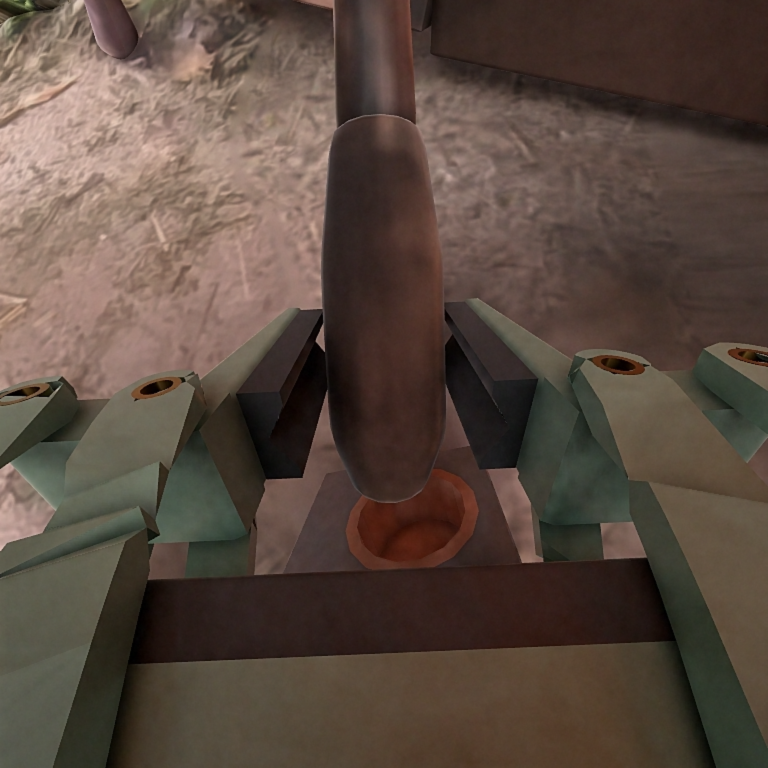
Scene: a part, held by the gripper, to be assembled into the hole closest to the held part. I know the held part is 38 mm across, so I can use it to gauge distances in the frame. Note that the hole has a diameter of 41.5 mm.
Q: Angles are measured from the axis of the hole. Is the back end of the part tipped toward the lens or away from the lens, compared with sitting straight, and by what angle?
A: Toward the lens, 4.1°
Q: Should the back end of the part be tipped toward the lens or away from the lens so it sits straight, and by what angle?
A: Away from the lens, 4.1°
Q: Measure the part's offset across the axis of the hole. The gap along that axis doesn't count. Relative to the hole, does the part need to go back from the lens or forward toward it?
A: Forward toward the lens, 1 mm.
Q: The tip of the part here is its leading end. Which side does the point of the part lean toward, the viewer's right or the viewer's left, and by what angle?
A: The viewer's left, 13.8°
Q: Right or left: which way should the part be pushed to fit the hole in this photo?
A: It should be pushed to the right.
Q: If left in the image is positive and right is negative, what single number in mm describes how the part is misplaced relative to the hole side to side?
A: +3 mm
